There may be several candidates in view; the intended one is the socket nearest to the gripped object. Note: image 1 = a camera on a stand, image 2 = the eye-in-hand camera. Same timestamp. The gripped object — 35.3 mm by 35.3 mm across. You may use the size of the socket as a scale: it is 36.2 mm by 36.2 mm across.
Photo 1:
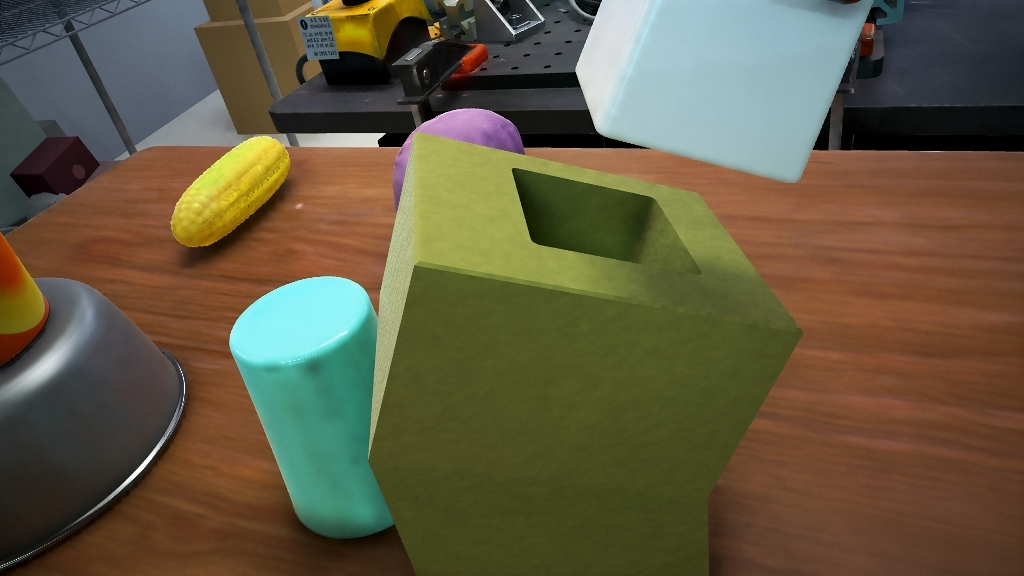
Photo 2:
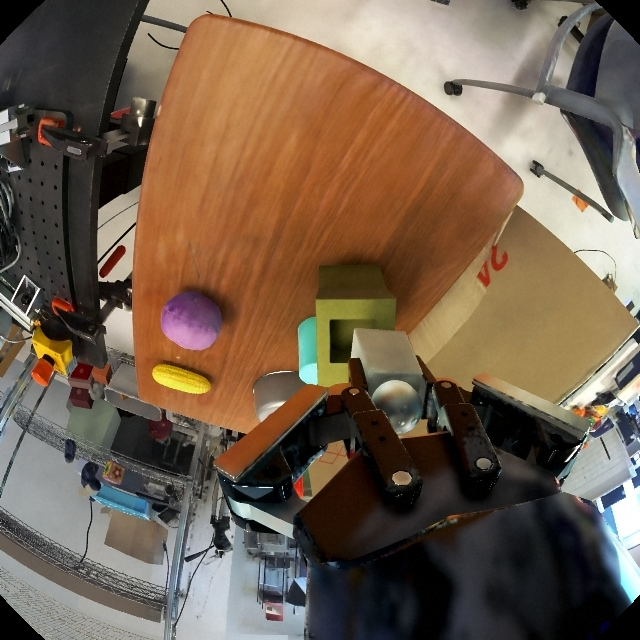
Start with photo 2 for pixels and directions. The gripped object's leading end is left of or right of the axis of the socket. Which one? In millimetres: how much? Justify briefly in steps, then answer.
Leading end at (376, 353), socket at (352, 341)
Gap along the axis ≈ 27.2 mm
Pushed straight in, it lands at (372, 339)
Its miss has a component of 19.1 px right
Scale that way ≈ 1.29 px/mm
Offset = 19.1 / 1.29 = 14.8 mm
Answer: right, 14.8 mm

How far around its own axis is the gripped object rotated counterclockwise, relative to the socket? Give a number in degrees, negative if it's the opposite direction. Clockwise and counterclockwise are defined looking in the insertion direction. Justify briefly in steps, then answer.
Across its leading end, its midline runs from (351, 351) to (401, 354)
Matched to the socket, that would run from (351, 353) to (401, 352)
So it's rolled about 5° clockwise
Answer: -5

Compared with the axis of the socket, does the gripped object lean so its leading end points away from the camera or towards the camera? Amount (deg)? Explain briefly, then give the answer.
Leading end at (376, 353)
50 mm back along its center line: (390, 390)
If it were straight, that would be at (388, 390)
The difference has a component of 0.9 px away from the camera
At about 1.59 px/mm, that's 0.9 / 1.59 = 0.6 mm
Its tail end leans asin(0.6 / 50) = 1° that way, so its leading end points towards the camera
Answer: towards, 1°

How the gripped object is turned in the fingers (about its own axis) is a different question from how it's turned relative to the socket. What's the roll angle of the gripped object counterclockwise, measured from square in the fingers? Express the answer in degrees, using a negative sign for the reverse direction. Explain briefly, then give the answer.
Across its leading end, its midline runs from (351, 351) to (401, 354)
Square in the fingers, that would run from (351, 354) to (401, 352)
So it's rolled about 6° clockwise
Answer: -6

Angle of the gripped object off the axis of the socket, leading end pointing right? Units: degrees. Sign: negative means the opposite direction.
-1
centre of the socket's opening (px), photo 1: (600, 217)
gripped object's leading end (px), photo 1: (675, 124)
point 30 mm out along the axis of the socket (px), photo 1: (651, 82)
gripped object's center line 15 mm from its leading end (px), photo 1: (709, 41)
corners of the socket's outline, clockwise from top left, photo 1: (510, 166), (654, 197), (704, 276), (531, 243)
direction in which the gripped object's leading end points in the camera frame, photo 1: [-0.26, 0.82, 0.51]
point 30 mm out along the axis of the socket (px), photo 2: (355, 357)
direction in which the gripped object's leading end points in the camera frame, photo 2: [0.03, -0.29, 0.96]
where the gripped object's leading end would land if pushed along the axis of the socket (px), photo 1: (624, 253)
